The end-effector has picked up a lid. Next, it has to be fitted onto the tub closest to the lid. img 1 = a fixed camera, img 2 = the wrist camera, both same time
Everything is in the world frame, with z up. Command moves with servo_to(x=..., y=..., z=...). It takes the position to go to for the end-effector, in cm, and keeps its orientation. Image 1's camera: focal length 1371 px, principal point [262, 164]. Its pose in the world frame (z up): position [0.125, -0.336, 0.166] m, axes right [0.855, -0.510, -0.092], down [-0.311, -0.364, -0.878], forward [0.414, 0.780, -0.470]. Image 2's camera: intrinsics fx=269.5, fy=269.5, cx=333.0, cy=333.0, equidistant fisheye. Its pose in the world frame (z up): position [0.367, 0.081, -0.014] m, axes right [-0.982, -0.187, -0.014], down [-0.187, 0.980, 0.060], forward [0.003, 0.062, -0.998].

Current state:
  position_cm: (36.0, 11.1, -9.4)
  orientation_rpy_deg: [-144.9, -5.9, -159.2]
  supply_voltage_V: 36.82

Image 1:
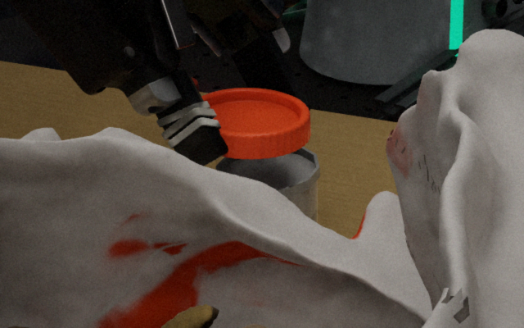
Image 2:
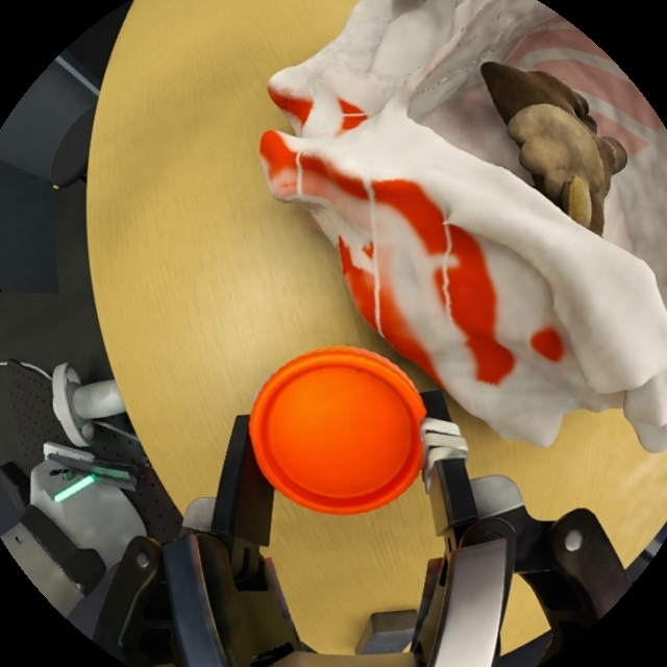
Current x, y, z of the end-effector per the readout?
(36.0, 11.1, -9.4)
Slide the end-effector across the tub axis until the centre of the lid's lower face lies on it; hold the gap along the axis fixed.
servo_to(x=37.2, y=11.9, z=-9.4)
